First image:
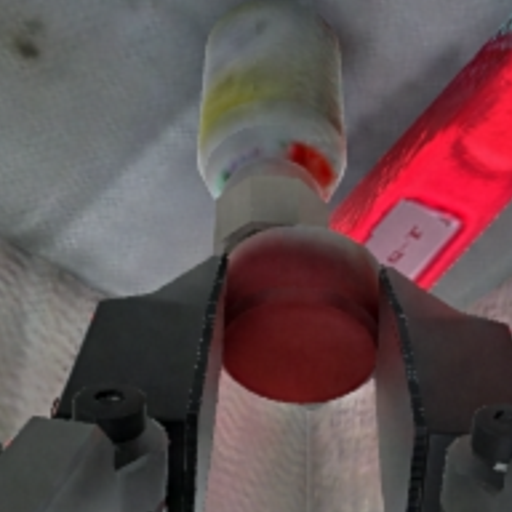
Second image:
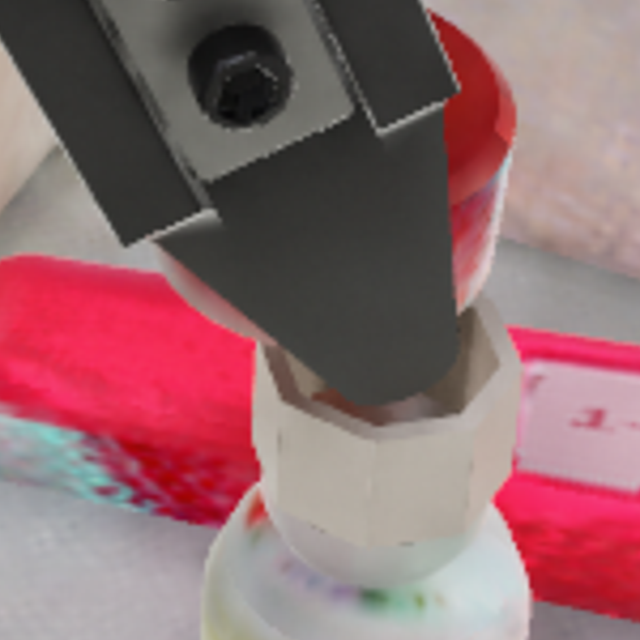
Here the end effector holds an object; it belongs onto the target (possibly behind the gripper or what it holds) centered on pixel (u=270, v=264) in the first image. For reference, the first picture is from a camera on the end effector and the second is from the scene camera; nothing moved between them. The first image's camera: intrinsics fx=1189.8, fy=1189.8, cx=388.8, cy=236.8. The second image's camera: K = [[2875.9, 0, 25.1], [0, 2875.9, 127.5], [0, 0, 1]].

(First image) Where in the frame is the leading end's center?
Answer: (304, 283)
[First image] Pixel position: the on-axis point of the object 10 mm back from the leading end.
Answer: (299, 337)
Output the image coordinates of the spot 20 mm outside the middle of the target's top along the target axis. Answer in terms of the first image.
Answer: (269, 371)
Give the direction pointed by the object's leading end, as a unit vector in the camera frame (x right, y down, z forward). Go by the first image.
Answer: [0.01, -0.69, 0.73]
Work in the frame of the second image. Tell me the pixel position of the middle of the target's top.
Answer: (387, 350)
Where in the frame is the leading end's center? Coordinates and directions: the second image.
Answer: (319, 234)
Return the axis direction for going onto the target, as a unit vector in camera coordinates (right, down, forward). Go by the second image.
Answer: [0.02, 0.78, 0.62]
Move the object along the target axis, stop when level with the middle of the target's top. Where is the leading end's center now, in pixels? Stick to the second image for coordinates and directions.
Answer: (314, 315)
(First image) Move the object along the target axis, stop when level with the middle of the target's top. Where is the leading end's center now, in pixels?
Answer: (303, 246)
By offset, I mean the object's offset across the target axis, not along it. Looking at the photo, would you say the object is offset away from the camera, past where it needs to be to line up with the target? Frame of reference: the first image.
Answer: No
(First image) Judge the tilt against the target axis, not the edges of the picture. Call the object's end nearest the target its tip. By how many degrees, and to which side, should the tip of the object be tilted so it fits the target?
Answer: 4° to the left
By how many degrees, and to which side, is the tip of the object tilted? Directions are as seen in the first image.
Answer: 4° to the right
